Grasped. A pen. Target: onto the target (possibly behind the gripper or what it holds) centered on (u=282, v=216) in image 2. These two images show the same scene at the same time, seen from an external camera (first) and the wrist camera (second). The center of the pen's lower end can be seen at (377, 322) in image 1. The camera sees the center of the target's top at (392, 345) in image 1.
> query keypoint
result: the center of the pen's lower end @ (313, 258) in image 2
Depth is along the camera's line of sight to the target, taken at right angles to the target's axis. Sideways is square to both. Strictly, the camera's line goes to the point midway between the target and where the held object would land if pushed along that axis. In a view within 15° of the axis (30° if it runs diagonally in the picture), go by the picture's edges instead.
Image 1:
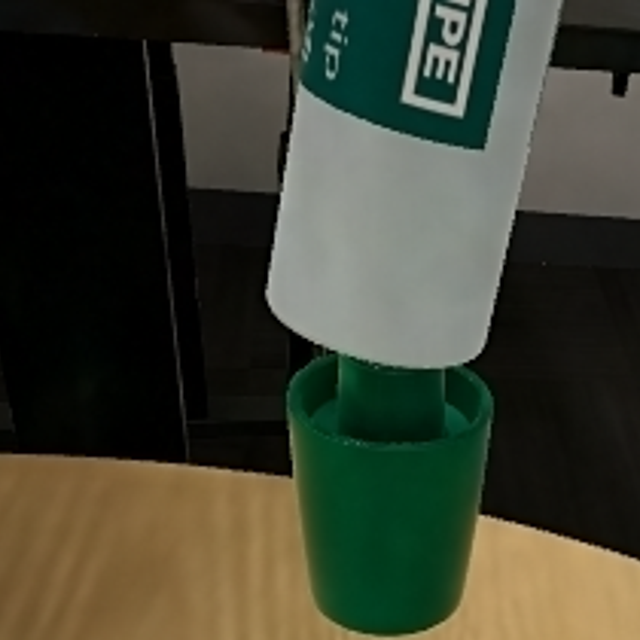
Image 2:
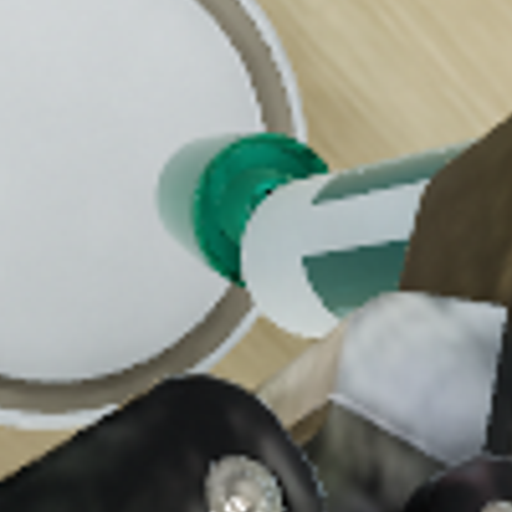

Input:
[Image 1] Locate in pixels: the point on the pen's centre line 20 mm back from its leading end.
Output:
(423, 80)
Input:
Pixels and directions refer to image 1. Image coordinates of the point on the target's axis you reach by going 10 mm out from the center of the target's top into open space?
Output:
(395, 239)
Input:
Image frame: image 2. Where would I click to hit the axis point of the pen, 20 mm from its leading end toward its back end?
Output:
(387, 246)
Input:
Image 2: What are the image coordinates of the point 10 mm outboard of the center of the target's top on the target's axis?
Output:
(311, 225)
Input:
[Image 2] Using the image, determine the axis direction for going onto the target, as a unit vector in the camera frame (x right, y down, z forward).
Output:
[-0.37, 0.07, 0.93]
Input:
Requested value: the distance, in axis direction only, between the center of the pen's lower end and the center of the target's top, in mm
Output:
5 mm
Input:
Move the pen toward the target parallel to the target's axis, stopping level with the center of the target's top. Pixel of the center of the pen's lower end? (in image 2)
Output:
(300, 253)
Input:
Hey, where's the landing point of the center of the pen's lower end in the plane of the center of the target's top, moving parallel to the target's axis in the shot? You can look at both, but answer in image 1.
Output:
(376, 370)
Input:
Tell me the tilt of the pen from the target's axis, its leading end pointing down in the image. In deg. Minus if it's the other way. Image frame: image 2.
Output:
+11
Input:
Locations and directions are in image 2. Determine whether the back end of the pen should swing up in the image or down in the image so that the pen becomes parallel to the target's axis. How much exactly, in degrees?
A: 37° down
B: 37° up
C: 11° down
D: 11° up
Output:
C
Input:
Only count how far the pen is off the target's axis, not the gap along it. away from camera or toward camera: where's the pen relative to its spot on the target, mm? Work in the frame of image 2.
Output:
away from camera, 4 mm
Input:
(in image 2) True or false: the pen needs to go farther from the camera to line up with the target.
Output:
False
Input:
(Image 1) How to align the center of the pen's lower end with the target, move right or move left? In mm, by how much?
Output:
right, 1 mm
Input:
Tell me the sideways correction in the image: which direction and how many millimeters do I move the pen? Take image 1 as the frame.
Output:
Right, 1 mm
